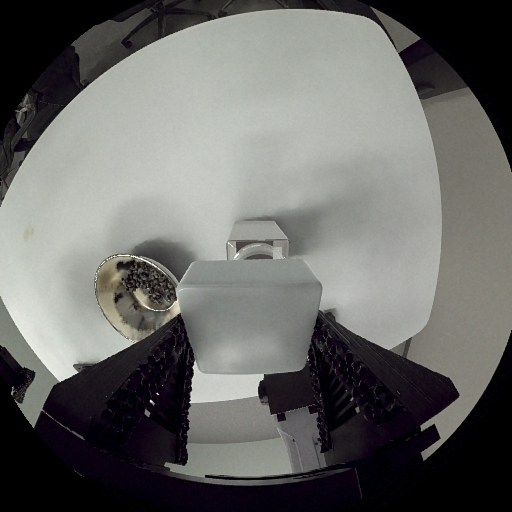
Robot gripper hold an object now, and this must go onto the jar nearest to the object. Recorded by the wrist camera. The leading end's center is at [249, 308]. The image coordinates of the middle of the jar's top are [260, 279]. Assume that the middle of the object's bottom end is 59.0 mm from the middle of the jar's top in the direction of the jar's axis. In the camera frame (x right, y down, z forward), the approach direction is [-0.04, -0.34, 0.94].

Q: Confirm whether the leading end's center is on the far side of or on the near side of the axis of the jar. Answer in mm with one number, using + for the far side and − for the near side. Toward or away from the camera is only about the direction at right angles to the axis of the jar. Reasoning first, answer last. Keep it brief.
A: Leading end at [249, 308], jar at [260, 279]
Gap along the axis ≈ 59.0 mm
Pushed straight on, it lands at [248, 266]
Its miss has a component of 13.5 px to the near side
Scale that way ≈ 1.08 px/mm
Offset = 13.5 / 1.08 = 12.5 mm
Answer: -12.5
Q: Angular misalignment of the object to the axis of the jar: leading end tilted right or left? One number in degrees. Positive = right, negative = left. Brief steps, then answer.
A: Leading end at [249, 308]
20 mm back along its center line: [250, 334]
If it were straight, that would be at [250, 333]
The difference has a component of 0.0 px left
At about 2.14 px/mm, that's 0.0 / 2.14 = 0.0 mm
Its tail end leans asin(0.0 / 20) = 0° that way
Answer: 0
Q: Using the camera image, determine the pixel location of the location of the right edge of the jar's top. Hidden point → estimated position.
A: [290, 276]
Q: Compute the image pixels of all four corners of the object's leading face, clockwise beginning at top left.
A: [188, 260], [308, 258], [296, 341], [205, 344]
